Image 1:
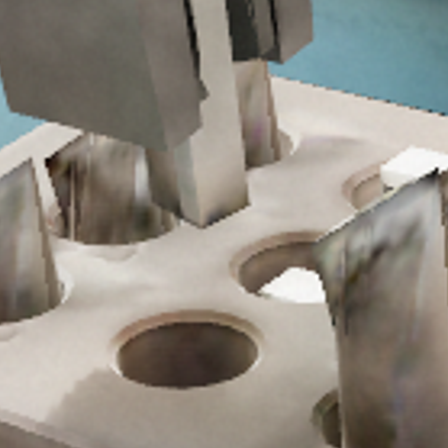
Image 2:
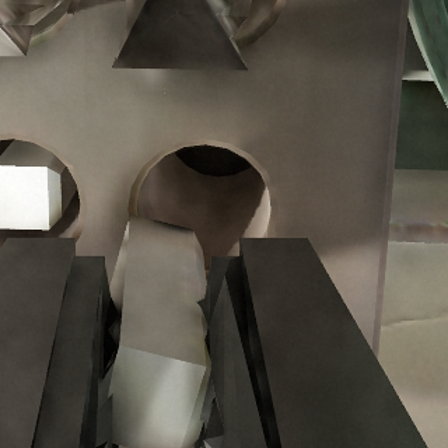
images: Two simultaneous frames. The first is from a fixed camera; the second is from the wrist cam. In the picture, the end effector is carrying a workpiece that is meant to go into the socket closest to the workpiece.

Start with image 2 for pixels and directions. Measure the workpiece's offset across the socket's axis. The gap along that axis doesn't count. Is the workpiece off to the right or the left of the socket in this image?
The left
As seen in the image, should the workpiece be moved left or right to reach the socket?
Right
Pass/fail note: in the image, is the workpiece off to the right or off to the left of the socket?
Off to the left
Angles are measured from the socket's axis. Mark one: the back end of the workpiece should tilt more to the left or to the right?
left
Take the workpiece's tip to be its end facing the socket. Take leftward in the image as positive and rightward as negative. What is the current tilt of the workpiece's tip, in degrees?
5°
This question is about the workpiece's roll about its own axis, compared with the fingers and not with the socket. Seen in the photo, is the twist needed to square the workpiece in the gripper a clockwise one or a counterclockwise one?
It's a counterclockwise twist.
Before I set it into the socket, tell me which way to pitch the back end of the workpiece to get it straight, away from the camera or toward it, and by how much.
Away from the camera by 3°
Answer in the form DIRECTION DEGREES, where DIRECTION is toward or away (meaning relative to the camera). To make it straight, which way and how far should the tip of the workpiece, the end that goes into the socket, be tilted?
toward 3
